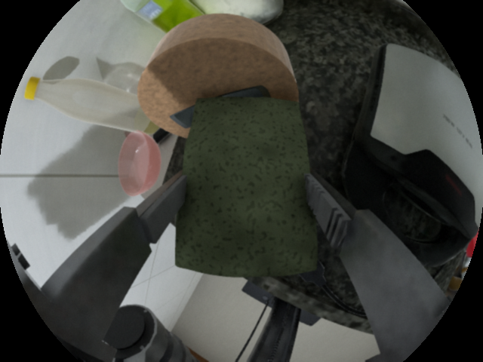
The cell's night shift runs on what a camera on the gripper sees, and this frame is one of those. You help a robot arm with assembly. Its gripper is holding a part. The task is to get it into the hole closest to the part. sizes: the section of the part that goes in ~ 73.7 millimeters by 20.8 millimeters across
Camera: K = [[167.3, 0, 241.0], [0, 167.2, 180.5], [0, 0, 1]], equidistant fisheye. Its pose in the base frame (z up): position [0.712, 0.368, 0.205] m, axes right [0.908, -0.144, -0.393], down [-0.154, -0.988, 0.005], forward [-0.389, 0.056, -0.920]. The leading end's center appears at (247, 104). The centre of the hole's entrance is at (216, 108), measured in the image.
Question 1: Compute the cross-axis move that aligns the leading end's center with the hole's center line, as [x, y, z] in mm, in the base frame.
[-25.5, 1.6, 0.5]

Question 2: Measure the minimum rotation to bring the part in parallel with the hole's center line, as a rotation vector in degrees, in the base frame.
[4, 0, 0]

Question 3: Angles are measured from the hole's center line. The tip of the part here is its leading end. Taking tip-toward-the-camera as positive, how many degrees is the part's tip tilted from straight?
-3.5 degrees

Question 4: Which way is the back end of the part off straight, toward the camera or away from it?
Toward the camera, by 3.5°.

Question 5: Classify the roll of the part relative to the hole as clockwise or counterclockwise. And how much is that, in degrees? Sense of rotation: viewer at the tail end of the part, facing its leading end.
clockwise, 21.3°

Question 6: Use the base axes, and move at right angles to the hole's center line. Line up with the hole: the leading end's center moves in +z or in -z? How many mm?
+z, 0.5 mm

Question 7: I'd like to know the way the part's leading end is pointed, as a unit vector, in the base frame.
[0.06, 0.96, -0.27]

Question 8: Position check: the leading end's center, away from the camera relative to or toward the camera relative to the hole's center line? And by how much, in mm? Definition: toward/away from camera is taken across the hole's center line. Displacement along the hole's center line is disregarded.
toward, 11.5 mm

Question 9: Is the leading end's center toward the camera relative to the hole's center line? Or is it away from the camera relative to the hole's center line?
toward

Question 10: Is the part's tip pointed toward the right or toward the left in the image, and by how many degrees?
Toward the right, 2.0°

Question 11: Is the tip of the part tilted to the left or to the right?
The tip is tilted to the right.

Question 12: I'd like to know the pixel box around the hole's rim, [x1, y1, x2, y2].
[176, 89, 266, 125]

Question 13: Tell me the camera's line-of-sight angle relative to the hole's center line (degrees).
53.0°

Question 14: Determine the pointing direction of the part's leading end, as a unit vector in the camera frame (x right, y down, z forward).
[0.02, -0.96, 0.28]

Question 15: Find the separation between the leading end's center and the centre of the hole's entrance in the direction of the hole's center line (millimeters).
3.9 mm

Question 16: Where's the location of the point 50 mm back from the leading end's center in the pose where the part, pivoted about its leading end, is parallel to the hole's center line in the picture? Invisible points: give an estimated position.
(248, 170)

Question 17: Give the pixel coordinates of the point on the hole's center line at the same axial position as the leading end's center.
(216, 112)

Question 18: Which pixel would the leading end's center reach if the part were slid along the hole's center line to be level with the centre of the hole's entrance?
(247, 100)

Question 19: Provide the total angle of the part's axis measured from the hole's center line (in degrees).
4.0°
